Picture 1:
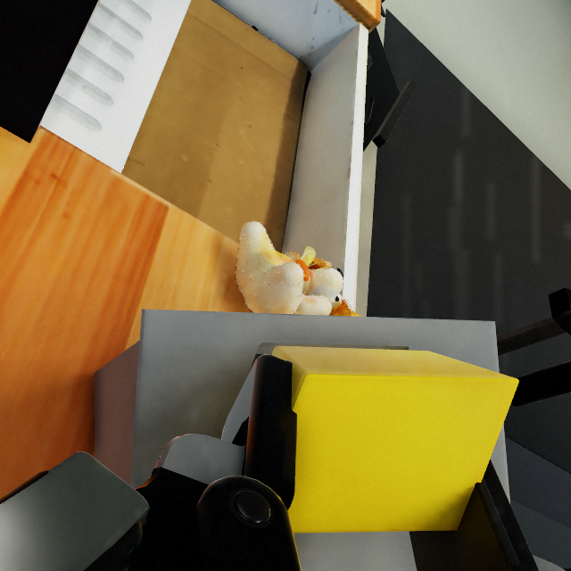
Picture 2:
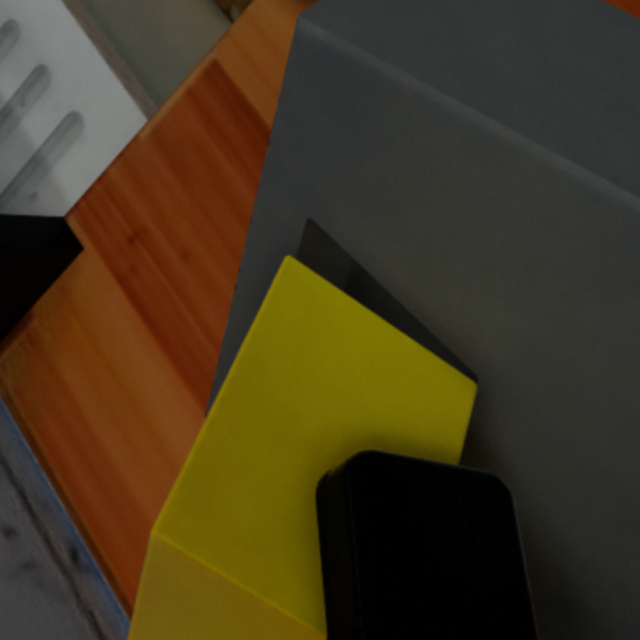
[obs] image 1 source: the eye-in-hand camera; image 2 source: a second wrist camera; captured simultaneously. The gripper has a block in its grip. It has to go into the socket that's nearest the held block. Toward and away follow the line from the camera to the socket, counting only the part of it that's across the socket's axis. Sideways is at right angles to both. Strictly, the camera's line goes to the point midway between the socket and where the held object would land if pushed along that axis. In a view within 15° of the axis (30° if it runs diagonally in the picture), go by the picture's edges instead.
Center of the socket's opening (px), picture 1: [318, 398]
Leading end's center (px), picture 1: [332, 403]
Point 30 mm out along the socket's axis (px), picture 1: [349, 392]
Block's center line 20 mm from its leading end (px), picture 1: [354, 424]
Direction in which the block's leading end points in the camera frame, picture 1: [-0.15, -0.01, 0.99]
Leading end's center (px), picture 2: [347, 416]
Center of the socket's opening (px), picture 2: [357, 394]
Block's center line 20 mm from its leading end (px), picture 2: [301, 542]
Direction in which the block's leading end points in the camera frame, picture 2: [0.25, -0.62, 0.75]
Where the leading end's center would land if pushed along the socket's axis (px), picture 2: [368, 388]
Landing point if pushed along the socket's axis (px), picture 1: [327, 404]

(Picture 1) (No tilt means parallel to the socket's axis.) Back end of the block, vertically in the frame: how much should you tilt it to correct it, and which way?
14°, up

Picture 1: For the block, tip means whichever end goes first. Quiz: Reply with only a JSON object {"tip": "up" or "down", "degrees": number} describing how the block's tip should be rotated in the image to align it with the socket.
{"tip": "down", "degrees": 14}

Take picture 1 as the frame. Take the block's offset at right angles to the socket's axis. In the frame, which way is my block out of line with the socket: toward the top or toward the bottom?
bottom

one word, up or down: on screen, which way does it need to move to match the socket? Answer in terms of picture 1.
up

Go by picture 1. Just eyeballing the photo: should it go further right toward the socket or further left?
It should go further left.

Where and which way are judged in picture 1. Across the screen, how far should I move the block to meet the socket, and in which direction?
2 mm to the left

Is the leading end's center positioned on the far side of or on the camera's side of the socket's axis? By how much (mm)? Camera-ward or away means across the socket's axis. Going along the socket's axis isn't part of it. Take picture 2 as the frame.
2 mm to the camera's side
